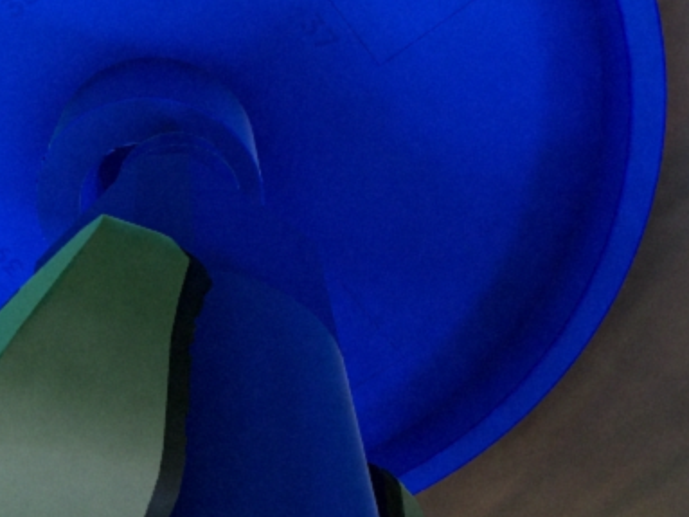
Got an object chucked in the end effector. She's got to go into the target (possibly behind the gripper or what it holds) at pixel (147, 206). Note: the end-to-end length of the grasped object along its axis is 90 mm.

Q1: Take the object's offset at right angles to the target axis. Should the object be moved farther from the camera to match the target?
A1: Yes

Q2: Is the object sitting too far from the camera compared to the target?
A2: No
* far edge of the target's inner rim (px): (143,266)
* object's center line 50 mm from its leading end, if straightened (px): (171,334)
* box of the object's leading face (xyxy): [128, 127, 226, 207]
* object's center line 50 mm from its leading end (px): (180,396)
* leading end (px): (177,168)
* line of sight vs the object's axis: 35 degrees
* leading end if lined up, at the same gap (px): (145,219)

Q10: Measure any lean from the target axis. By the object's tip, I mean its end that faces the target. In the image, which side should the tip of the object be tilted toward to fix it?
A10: Right

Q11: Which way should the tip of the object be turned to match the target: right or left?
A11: Right

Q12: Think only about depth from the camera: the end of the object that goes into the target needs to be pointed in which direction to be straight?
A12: Away from the camera
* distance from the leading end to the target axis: 11.7 mm
